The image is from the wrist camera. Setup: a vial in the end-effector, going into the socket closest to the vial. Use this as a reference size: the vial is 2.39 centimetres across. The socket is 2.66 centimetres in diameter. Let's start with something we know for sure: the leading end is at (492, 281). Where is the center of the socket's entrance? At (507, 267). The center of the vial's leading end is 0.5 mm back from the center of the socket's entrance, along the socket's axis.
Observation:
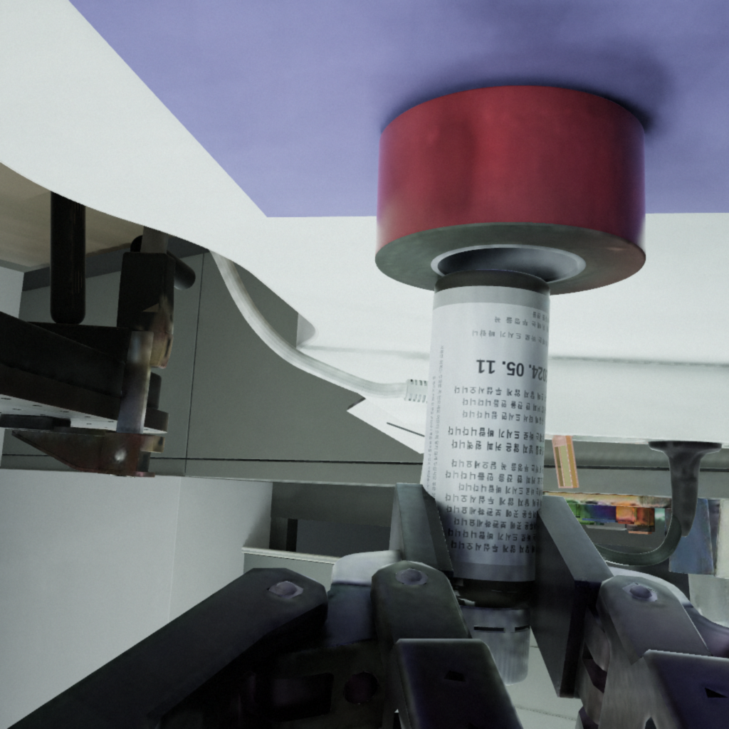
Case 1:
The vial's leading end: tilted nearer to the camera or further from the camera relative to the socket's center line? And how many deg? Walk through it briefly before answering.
If it were straight, the vial would be seen about 75° from end-on
It's seen about 76° from end-on
Its tail end leans 76 - 75 = 1° further from the camera, so its leading end points nearer to the camera
Answer: Nearer, 1 degree

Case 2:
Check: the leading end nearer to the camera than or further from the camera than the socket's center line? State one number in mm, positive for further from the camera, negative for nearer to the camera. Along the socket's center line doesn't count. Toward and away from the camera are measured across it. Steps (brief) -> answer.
Leading end at (492, 281), socket at (507, 267)
Gap along the axis ≈ 0.5 mm
Pushed straight in, it lands at (492, 279)
Its miss has a component of 11.9 px further from the camera
Scale that way ≈ 1.3 px/mm
Offset = 11.9 / 1.3 = 9.2 mm
Answer: 9.2

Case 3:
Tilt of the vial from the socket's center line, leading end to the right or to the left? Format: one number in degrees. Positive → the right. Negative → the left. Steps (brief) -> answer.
Leading end at (492, 281)
50 mm back along its center line: (479, 526)
If it were straight, that would be at (485, 526)
The difference has a component of 5.8 px to the left
At about 5.09 px/mm, that's 5.8 / 5.09 = 1.1 mm
Its tail end leans asin(1.1 / 50) = 1° that way, so its leading end points to the right
Answer: 1

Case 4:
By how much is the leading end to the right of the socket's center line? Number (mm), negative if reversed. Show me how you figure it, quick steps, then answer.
Leading end at (492, 281), socket at (507, 267)
Gap along the axis ≈ 0.5 mm
Pushed straight in, it lands at (492, 279)
Its miss has a component of 14.6 px to the left
Scale that way ≈ 5.02 px/mm
Offset = 14.6 / 5.02 = 2.9 mm
Answer: -2.9
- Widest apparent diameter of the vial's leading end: 115 px
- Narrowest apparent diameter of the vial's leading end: 27 px
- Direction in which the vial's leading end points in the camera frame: [0.07, -0.99, 0.13]
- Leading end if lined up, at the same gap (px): (507, 270)
